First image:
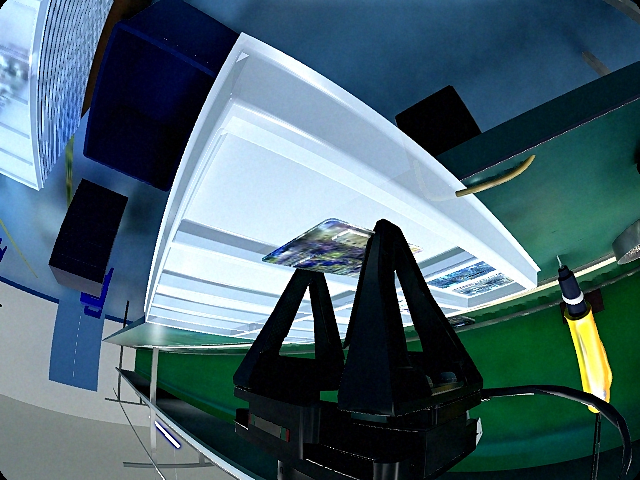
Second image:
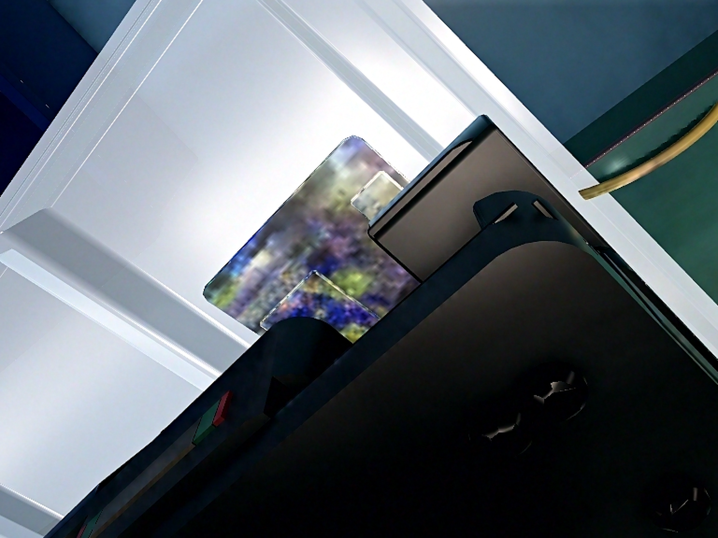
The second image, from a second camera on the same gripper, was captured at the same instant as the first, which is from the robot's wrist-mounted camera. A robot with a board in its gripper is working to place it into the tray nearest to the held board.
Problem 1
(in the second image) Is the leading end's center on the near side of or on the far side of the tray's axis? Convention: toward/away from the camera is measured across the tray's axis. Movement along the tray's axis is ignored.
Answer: near side
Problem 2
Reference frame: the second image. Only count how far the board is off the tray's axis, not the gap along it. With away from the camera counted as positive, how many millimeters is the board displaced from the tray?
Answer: -7.8 mm
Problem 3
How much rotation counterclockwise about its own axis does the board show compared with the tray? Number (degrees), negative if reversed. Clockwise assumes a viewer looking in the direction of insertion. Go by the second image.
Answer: -1
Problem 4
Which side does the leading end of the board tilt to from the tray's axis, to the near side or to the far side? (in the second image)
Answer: near side
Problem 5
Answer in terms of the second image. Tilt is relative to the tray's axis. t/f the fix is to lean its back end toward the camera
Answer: true
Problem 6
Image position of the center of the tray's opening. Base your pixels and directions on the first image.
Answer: (344, 252)
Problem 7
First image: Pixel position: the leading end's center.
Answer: (343, 254)
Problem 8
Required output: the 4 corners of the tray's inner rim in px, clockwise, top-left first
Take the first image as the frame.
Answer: (221, 130), (479, 258), (384, 293), (171, 242)
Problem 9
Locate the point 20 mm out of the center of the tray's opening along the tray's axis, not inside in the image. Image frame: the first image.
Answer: (346, 287)
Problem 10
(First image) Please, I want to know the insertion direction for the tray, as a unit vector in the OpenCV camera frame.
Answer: [-0.02, -0.89, 0.46]
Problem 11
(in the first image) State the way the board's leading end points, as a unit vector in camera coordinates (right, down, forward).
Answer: [-0.04, -0.92, 0.38]
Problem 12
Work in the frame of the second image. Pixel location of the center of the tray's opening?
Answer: (370, 309)
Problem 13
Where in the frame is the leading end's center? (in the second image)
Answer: (369, 292)
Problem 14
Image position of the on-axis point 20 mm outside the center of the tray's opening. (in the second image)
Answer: (374, 350)
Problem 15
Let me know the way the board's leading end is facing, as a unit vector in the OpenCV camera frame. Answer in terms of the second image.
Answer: [-0.06, -0.51, 0.86]
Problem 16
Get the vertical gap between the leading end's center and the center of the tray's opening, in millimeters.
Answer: 4.5
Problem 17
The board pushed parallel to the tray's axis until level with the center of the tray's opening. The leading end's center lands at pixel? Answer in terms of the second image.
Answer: (368, 284)
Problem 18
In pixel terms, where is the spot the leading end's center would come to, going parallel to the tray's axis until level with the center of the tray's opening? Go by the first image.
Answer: (343, 246)
